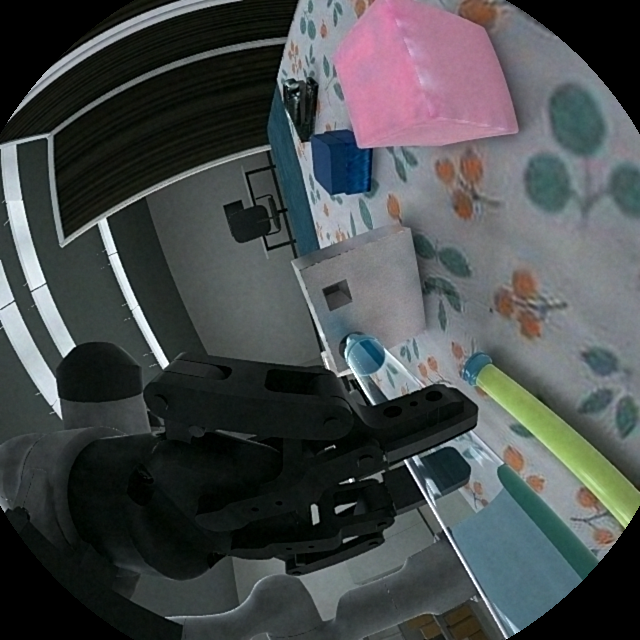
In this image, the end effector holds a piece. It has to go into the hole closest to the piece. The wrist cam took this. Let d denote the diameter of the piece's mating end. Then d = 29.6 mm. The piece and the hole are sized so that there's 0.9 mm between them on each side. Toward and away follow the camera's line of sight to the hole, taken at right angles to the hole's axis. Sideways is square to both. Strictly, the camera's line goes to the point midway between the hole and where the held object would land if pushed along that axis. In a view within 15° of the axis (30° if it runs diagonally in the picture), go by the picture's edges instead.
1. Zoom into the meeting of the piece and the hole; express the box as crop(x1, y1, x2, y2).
crop(280, 270, 430, 420)
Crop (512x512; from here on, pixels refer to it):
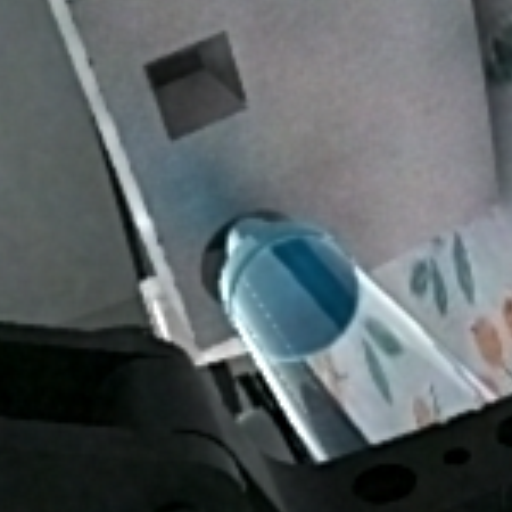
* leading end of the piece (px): (248, 239)
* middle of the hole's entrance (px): (253, 260)
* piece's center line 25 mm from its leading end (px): (273, 269)
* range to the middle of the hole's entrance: 24.5 cm
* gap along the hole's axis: 2 mm
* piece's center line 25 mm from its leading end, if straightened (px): (286, 286)
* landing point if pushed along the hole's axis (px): (246, 236)

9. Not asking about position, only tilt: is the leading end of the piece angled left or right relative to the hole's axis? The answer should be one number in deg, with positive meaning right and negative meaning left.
0

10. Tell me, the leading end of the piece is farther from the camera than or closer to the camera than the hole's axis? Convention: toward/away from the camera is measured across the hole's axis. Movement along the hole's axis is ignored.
closer

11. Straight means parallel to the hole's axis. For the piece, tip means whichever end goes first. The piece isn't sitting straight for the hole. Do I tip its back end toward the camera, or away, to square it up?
Away

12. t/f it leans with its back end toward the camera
true
